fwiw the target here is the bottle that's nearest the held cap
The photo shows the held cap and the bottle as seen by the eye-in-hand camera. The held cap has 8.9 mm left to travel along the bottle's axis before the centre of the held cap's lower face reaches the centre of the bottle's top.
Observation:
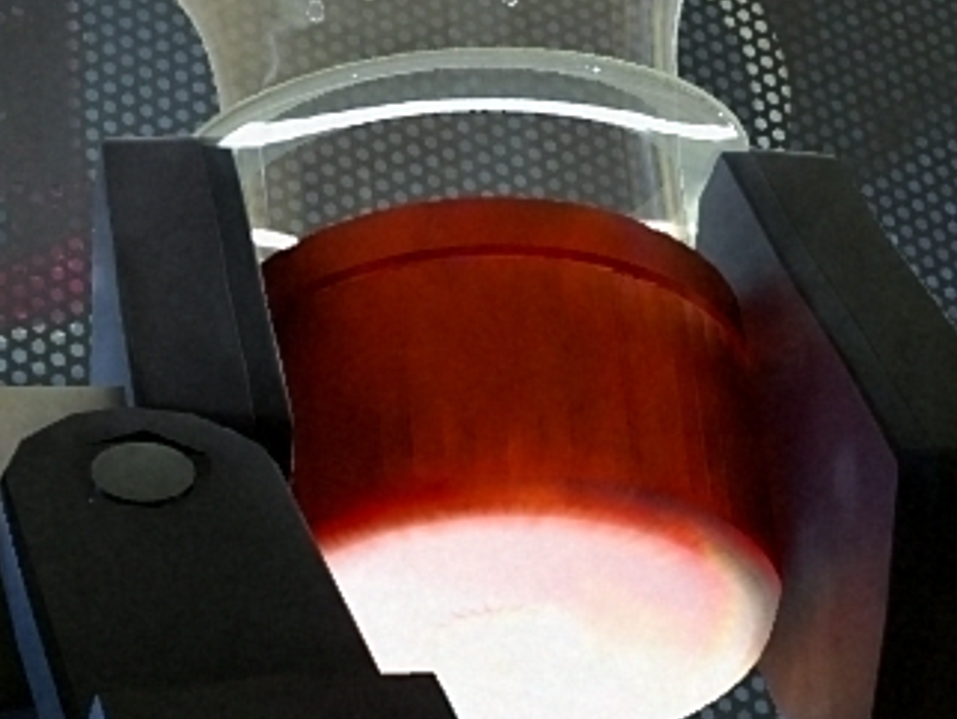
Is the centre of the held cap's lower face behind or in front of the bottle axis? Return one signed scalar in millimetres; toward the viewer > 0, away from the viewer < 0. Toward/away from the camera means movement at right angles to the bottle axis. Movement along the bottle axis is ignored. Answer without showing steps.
0
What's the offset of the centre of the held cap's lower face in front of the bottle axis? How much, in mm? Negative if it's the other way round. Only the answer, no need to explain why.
0
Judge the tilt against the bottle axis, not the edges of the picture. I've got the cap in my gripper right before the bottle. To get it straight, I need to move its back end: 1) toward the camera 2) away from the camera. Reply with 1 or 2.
2
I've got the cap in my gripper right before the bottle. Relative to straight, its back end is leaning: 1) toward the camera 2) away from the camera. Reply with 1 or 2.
1
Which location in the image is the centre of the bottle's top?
(456, 208)
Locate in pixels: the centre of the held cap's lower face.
(471, 356)
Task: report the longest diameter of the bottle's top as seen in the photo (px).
592 px
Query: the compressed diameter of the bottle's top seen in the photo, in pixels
243 px
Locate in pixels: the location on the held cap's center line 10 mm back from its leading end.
(487, 519)
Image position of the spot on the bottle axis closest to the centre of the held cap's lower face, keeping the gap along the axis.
(470, 358)
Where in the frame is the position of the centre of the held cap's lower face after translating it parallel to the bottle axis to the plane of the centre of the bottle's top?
(457, 206)
